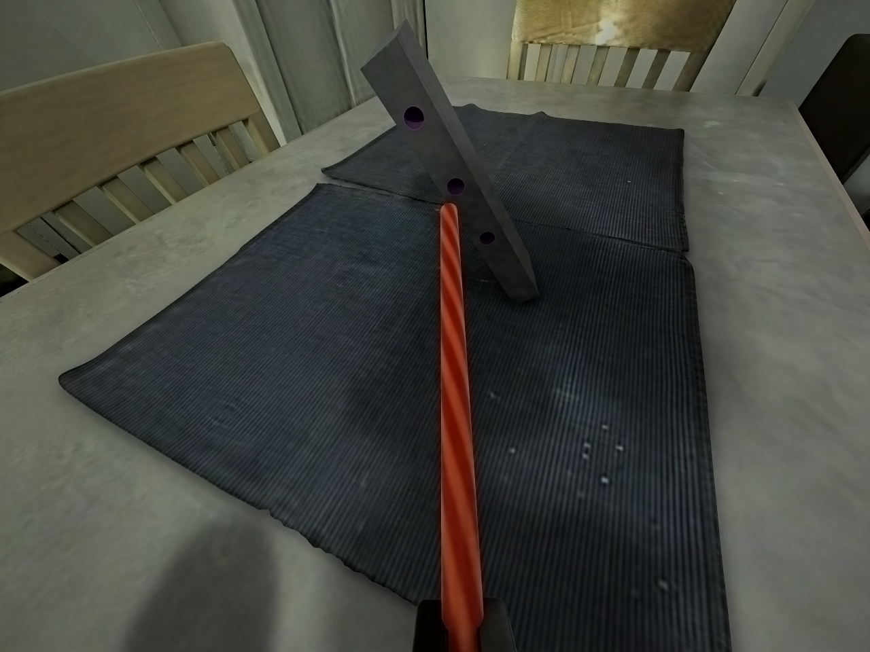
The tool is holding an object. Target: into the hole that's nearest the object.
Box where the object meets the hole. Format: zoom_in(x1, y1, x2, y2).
zoom_in(380, 130, 500, 250)
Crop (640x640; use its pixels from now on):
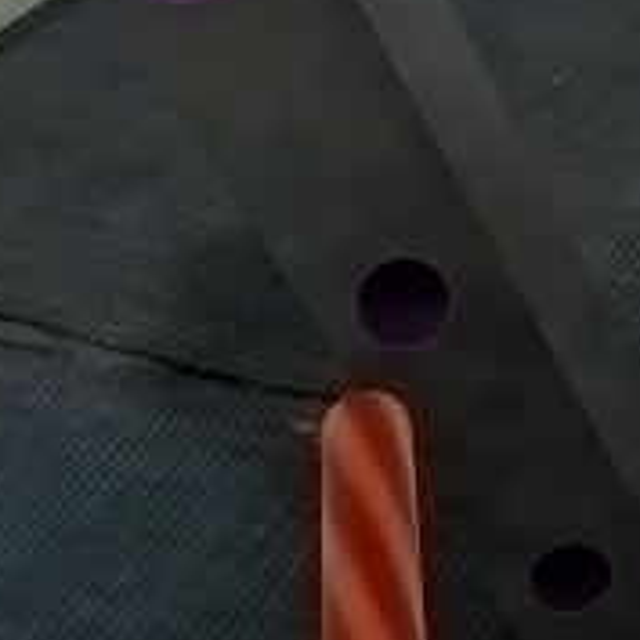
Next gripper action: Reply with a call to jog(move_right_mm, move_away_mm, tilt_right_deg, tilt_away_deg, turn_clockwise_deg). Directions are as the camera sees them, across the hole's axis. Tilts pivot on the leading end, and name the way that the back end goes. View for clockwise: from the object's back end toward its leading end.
jog(4.0, 7.0, -1, 0, 0)
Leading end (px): (366, 429)
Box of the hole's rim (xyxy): [357, 257, 449, 347]
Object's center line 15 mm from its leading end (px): (369, 516)
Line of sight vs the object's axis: 30 deg
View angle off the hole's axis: 27 deg
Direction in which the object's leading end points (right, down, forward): [0.01, -0.76, 0.64]
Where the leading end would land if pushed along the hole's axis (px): (367, 243)
